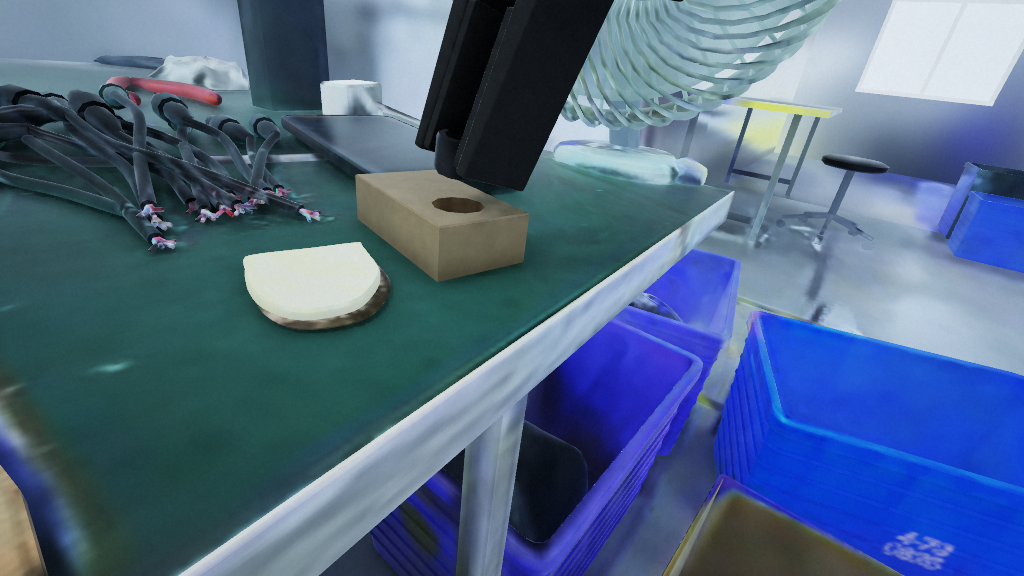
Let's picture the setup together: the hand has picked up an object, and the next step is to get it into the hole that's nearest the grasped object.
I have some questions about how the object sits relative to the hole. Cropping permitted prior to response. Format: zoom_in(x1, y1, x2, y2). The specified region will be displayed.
zoom_in(400, 150, 500, 250)
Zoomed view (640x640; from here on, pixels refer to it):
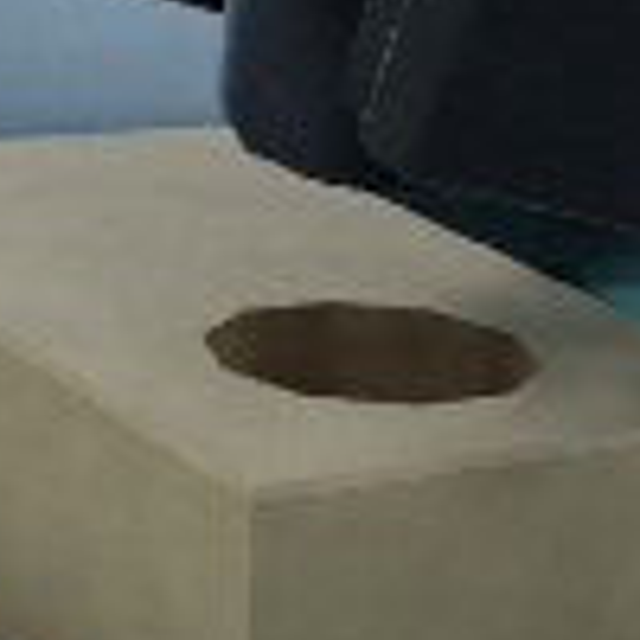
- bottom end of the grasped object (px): (382, 140)
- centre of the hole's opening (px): (373, 351)
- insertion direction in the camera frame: [-0.10, 0.89, 0.45]
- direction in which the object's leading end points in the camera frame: [-0.17, 0.82, 0.54]
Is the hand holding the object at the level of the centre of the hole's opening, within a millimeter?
no
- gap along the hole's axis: 11.5 mm
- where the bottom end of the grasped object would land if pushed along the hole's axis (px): (370, 377)
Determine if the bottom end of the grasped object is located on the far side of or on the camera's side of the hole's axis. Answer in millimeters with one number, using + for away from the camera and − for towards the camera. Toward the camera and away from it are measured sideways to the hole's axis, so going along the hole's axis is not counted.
-4.4
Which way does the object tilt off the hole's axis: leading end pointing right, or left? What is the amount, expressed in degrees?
4° left
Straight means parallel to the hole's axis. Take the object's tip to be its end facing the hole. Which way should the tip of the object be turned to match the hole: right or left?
Right
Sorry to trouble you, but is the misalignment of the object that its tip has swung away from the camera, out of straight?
Yes
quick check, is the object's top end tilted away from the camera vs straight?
no
